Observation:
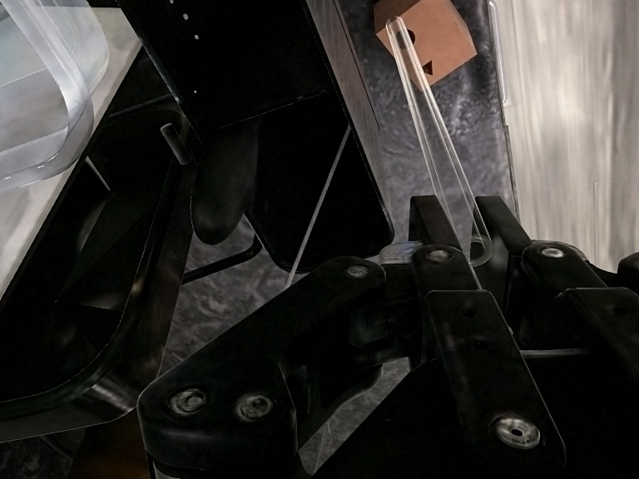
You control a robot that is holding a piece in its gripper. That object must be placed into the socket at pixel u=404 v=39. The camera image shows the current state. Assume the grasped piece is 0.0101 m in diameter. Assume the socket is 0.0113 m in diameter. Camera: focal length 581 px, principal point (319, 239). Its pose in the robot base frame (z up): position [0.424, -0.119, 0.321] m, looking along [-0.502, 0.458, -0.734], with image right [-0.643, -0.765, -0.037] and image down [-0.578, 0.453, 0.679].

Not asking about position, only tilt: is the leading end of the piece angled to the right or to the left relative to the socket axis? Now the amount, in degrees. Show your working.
Leading end at (395, 25)
50 mm back along its center line: (405, 54)
If it were straight, that would be at (401, 67)
The difference has a component of 6.0 px to the right
At about 2.13 px/mm, that's 6.0 / 2.13 = 2.8 mm
Its rear end leans asin(2.8 / 50) = 3° that way, so its leading end points to the left
Answer: Left, 3 degrees

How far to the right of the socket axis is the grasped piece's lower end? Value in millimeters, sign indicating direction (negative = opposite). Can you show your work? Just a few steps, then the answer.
Leading end at (395, 25), socket at (404, 39)
Gap along the axis ≈ 0.8 mm
Pushed straight in, it lands at (395, 25)
Its miss has a component of 7.6 px to the left
Scale that way ≈ 1.85 px/mm
Offset = 7.6 / 1.85 = 4.1 mm
Answer: -4.1

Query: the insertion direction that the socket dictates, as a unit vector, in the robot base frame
[0.00, 0.00, -1.00]

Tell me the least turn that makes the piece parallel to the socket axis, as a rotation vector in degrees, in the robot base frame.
[-6, -5, 0]

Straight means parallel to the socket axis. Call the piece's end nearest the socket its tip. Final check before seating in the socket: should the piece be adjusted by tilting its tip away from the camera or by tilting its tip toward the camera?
It should be adjusted by tilting its tip 7° toward the camera.

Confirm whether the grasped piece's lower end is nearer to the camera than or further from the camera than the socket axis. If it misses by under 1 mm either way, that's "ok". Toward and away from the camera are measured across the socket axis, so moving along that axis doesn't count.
Nearer

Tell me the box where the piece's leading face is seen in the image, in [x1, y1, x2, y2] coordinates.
[385, 16, 404, 35]

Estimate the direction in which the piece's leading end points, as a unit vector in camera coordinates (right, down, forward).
[0.01, -0.58, 0.82]
